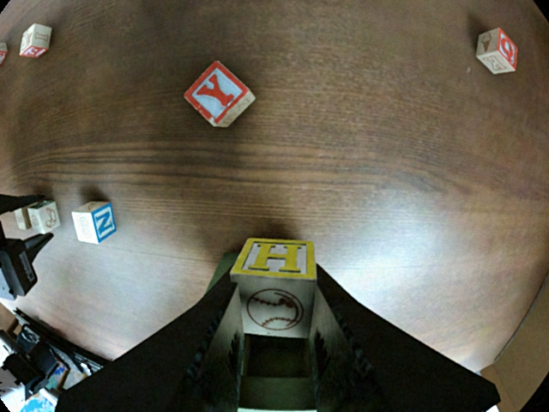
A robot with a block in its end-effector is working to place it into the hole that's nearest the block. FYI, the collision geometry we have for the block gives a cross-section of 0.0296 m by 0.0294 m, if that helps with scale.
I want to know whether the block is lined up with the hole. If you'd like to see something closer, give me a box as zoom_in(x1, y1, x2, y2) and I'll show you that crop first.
zoom_in(180, 160, 410, 390)
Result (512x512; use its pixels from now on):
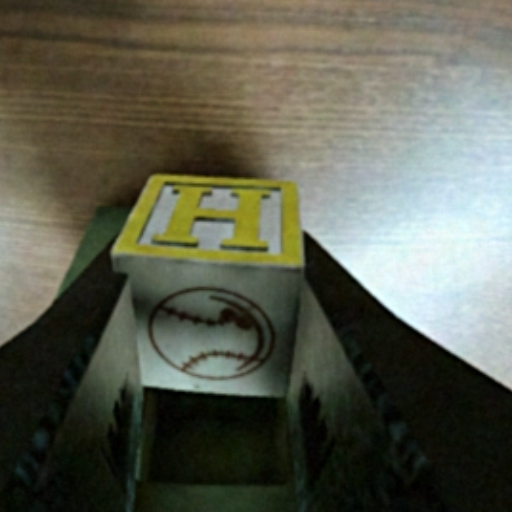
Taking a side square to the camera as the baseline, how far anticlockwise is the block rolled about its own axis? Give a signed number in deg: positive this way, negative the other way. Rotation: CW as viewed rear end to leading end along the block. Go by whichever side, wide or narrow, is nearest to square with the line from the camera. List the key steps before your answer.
Across its leading end, its midline runs from x=143, y=333 to x=289, y=344
Square to the camera, that would run from x=142, y=338 to x=288, y=338
So it's rolled about 6° clockwise
So: -6
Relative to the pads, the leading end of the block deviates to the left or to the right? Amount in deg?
0°
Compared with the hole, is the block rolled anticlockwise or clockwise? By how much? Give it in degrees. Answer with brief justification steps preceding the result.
Across its leading end, its midline runs from x=143, y=333 to x=289, y=344
Matched to the hole, that would run from x=142, y=337 to x=288, y=340
So it's rolled about 5° clockwise
So: Clockwise, 5°
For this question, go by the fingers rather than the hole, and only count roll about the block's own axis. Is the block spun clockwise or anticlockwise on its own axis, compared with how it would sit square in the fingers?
Clockwise
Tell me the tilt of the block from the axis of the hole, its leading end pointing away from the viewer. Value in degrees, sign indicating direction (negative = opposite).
-1
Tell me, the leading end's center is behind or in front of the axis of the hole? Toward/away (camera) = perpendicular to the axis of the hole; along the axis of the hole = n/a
Behind
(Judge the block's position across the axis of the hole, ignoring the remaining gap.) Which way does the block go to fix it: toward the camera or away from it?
Toward the camera, 7.8 mm.
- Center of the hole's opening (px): x=214, y=427
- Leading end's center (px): x=215, y=340
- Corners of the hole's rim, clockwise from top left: x=151, y=374, x=281, y=377, x=289, y=485, x=133, y=480
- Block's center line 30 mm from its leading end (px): x=215, y=214
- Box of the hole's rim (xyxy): [133, 374, 289, 485]
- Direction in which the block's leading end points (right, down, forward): [0.00, 0.96, 0.30]
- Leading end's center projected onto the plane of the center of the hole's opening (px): x=214, y=400
